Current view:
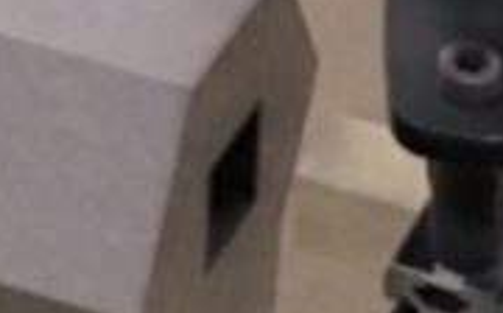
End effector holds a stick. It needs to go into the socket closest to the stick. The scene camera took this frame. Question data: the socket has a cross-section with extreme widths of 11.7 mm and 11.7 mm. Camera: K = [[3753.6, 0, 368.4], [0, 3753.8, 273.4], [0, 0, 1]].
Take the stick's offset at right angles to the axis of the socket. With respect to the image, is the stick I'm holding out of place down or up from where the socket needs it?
up
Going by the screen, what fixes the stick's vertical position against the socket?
Bring it lower
